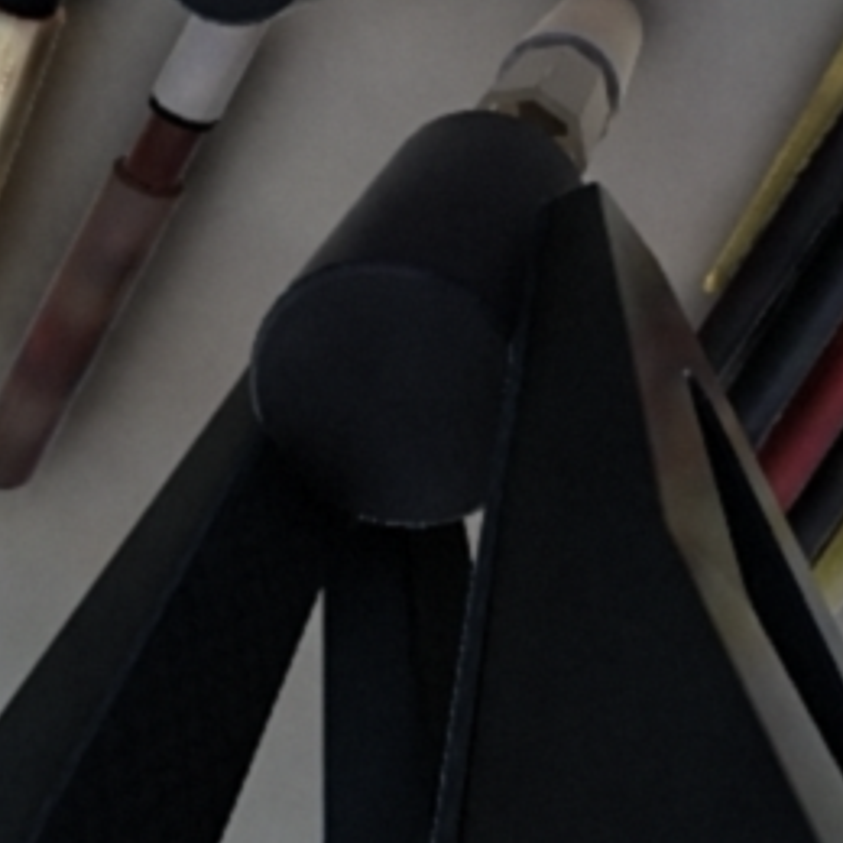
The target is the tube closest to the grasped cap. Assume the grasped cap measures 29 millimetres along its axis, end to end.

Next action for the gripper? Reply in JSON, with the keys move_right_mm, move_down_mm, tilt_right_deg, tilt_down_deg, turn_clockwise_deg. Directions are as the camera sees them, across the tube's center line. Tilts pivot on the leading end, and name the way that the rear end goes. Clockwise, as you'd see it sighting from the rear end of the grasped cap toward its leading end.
{"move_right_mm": 0.1, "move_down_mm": -0.1, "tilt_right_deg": 0, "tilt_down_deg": -5, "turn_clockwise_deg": 0}
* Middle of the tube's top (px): (520, 151)
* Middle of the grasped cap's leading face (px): (486, 206)
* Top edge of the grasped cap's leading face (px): (483, 106)
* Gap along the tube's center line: 17.1 mm
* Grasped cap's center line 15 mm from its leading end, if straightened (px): (443, 274)
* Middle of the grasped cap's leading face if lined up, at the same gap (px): (486, 205)
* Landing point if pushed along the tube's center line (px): (520, 152)
